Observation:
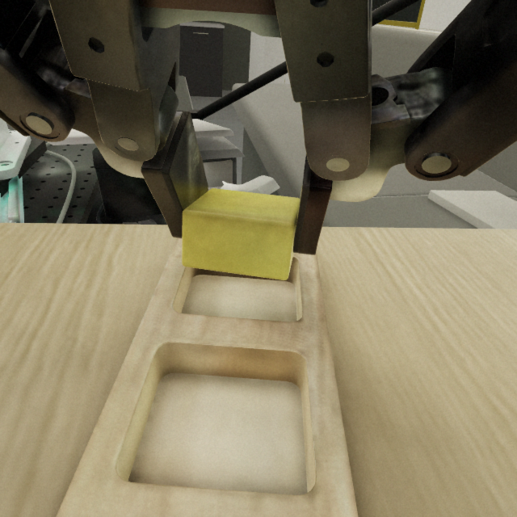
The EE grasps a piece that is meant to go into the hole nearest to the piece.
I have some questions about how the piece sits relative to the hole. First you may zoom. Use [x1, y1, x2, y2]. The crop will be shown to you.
[110, 160, 350, 400]
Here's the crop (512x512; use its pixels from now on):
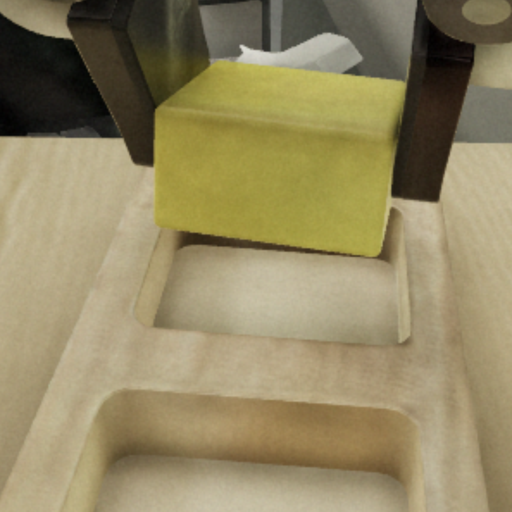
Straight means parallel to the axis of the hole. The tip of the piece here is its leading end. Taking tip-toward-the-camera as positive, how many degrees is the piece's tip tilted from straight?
9 degrees
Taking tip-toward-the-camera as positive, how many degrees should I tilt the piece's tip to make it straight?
-9 degrees
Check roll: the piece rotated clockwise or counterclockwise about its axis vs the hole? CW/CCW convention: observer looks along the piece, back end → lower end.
clockwise
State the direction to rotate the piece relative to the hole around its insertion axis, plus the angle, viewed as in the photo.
counterclockwise, 7°
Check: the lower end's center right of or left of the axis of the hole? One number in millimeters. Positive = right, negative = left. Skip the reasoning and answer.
0.4
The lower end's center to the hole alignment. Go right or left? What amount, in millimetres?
0.4 mm left
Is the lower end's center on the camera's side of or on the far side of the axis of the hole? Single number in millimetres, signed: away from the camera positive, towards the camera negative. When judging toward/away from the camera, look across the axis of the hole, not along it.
-0.5
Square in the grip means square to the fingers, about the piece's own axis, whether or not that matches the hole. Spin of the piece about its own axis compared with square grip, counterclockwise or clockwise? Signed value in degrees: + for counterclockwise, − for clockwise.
-1
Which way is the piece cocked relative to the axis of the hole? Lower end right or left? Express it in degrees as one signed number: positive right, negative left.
-1
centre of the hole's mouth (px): [280, 257]
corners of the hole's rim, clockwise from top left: [176, 186], [402, 204], [412, 347], [123, 324]
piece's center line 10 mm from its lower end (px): [289, 140]
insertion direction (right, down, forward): [-0.06, 0.85, 0.52]
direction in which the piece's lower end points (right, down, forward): [-0.08, 0.92, 0.38]
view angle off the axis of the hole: 56°
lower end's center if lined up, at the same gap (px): [282, 202]
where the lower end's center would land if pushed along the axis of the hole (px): [282, 259]
